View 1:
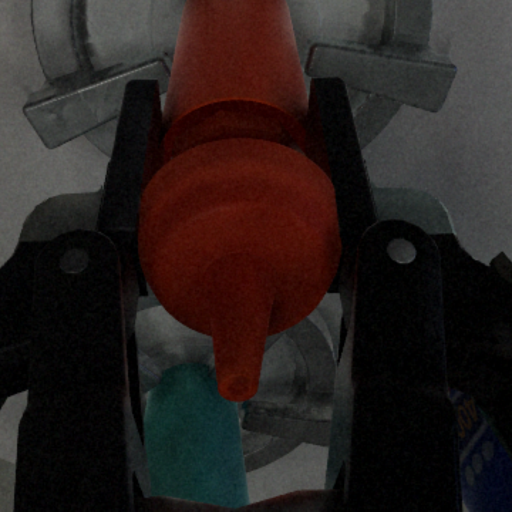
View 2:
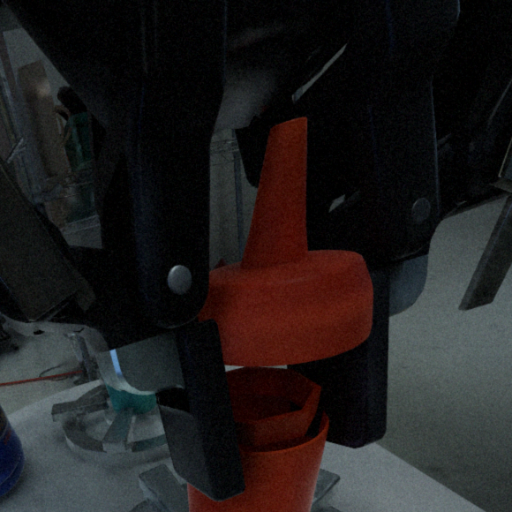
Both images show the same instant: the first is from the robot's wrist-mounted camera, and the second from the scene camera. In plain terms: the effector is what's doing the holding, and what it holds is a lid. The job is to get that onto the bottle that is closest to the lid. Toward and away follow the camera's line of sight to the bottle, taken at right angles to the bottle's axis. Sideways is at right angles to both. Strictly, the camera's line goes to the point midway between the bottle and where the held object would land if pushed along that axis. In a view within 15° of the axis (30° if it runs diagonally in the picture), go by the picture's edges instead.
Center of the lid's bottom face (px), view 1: [240, 225]
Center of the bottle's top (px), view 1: [237, 190]
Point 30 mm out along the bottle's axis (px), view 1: [246, 302]
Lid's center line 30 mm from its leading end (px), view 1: [246, 369]
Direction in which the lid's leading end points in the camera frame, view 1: [-0.04, -0.44, 0.90]
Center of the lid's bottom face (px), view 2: [264, 334]
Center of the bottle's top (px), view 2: [251, 391]
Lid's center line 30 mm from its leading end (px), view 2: [283, 142]
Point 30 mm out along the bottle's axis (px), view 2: [260, 251]
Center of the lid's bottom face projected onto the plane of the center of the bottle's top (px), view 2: [260, 394]
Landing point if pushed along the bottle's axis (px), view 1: [236, 178]
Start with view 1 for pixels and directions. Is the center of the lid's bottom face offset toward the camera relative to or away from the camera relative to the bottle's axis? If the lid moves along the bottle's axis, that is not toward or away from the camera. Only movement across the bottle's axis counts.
Toward
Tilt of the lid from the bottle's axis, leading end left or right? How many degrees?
Right, 1°
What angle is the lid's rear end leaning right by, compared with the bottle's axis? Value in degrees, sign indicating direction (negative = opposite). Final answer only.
-1
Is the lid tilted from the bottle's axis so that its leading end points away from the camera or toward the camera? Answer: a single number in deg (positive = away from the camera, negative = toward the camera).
0
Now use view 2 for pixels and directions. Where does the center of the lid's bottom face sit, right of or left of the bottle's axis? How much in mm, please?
Right, 1.9 mm
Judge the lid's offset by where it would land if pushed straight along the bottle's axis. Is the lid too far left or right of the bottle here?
right
